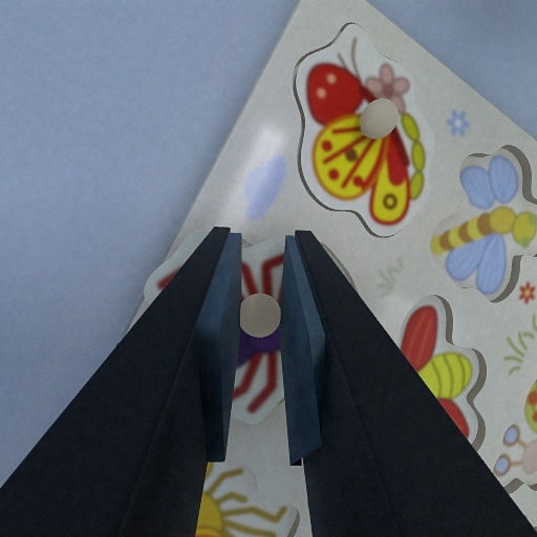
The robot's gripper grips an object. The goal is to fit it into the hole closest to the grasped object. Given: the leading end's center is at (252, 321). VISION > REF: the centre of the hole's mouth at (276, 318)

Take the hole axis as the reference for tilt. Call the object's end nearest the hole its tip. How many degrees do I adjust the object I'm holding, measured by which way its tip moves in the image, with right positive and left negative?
-10°

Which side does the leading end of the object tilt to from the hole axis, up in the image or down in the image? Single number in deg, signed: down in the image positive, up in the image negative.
2

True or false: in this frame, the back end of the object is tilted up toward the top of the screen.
True

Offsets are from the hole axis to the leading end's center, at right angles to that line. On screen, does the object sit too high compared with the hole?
Yes

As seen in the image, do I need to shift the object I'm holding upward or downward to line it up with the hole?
downward

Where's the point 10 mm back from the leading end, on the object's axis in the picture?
(251, 329)

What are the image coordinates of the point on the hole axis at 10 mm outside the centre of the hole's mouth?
(283, 325)

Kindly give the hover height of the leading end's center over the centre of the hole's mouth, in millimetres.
8

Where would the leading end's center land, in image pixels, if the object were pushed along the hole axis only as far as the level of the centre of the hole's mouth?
(248, 316)

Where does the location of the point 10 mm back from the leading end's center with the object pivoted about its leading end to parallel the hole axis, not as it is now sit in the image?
(257, 330)
